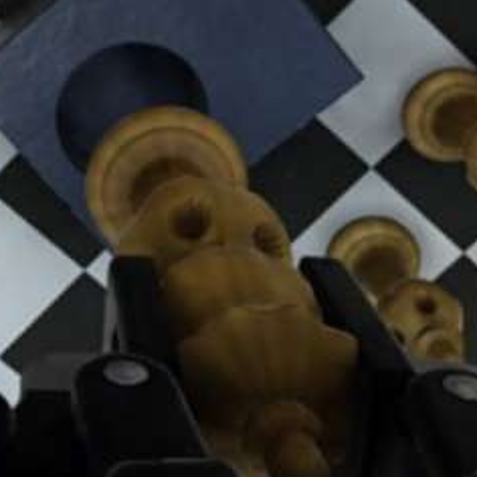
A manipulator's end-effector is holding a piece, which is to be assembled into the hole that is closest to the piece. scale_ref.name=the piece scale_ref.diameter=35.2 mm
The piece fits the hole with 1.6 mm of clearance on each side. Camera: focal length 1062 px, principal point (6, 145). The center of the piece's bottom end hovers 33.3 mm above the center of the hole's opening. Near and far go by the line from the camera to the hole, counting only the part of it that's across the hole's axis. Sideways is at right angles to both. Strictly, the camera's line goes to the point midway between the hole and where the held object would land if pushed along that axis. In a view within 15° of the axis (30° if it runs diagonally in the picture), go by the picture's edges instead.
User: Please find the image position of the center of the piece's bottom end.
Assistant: (164, 181)
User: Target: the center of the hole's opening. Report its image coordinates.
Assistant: (132, 118)
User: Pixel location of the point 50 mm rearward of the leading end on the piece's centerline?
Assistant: (197, 266)
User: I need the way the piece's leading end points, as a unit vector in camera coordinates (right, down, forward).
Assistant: [0.03, -0.26, 0.96]
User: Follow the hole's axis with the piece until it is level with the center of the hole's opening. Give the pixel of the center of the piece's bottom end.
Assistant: (148, 139)
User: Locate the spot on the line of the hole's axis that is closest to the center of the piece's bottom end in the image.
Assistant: (146, 157)
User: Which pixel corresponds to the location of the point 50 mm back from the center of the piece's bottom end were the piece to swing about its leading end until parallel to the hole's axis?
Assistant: (198, 271)
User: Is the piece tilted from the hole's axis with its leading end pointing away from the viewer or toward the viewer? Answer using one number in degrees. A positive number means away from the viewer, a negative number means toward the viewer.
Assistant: 1
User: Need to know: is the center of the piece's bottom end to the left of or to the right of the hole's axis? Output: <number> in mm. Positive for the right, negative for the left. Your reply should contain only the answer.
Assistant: 1.9
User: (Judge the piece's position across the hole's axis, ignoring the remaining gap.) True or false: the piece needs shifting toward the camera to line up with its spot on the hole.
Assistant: True
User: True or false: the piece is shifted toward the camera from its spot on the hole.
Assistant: False
